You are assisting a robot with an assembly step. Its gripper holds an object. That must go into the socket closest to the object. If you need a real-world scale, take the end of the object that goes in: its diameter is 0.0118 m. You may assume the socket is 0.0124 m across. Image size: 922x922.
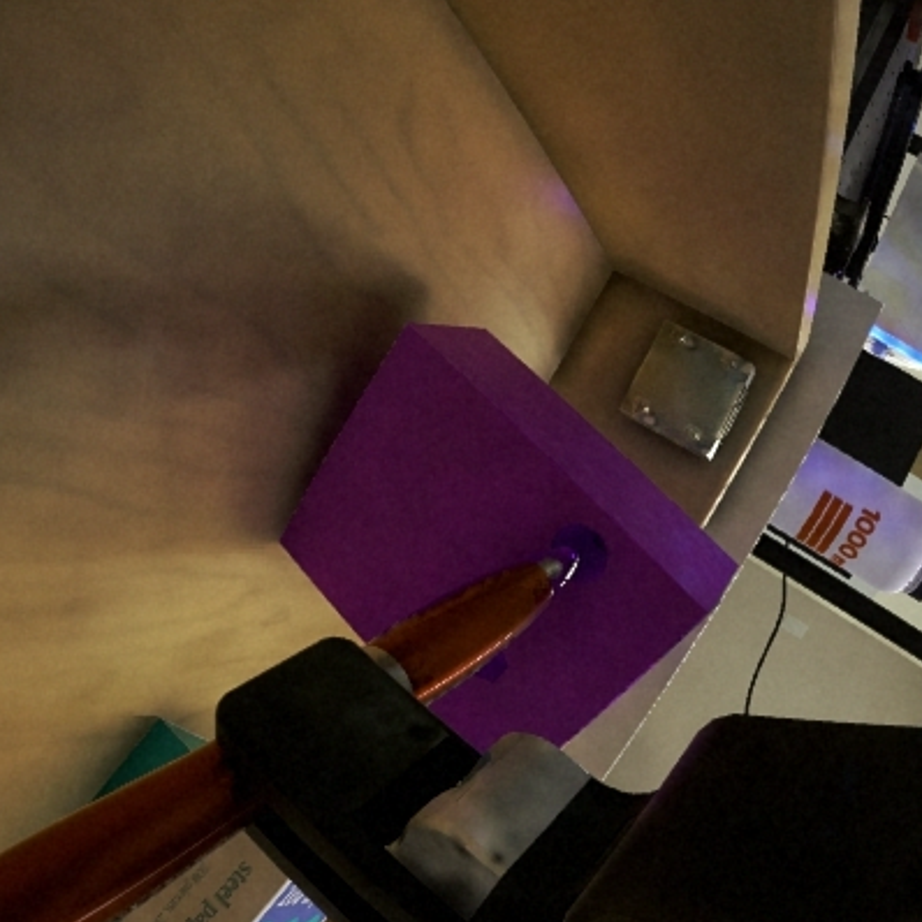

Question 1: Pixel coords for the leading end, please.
(571, 556)
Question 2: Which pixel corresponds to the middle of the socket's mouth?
(578, 554)
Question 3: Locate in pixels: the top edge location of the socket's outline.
(579, 523)
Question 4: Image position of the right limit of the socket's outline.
(607, 557)
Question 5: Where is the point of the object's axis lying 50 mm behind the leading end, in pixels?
(398, 670)
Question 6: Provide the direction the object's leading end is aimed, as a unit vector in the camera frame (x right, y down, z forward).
[0.55, -0.28, 0.78]
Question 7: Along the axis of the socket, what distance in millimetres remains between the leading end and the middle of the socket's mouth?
2.1 mm
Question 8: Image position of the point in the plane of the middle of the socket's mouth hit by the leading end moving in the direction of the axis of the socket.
(575, 553)
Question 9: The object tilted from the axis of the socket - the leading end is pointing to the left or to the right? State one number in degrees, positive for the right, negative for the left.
+7
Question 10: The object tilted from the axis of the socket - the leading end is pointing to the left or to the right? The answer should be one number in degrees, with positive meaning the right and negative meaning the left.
+7
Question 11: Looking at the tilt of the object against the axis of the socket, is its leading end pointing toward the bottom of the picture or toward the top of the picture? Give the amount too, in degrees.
up, 7 degrees
